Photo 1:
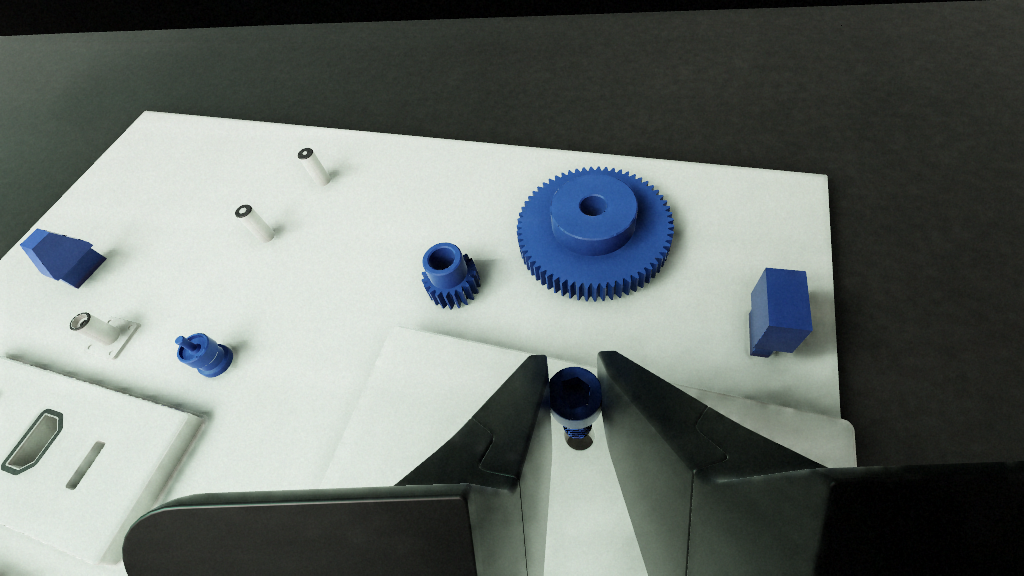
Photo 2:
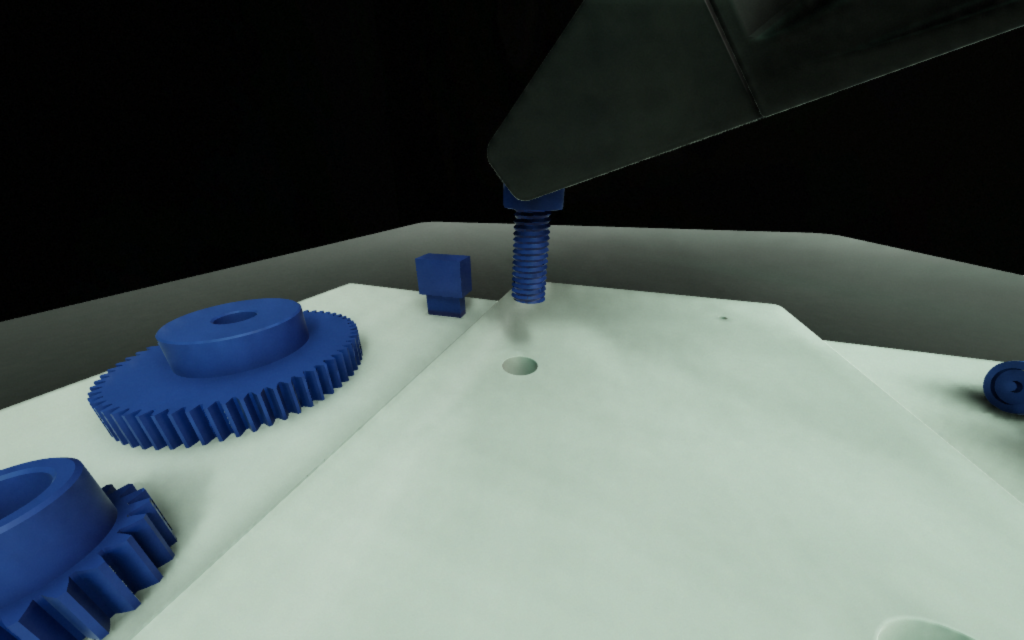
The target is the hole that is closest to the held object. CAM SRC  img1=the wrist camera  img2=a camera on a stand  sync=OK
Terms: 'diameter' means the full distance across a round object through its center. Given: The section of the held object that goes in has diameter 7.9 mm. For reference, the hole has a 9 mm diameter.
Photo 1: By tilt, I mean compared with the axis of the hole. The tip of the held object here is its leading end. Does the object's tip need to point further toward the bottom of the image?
Yes

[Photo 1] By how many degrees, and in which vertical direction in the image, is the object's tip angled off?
2° up

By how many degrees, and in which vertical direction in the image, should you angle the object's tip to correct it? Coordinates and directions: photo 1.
2° down

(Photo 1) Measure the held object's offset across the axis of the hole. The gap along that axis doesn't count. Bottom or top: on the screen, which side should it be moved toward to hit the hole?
top
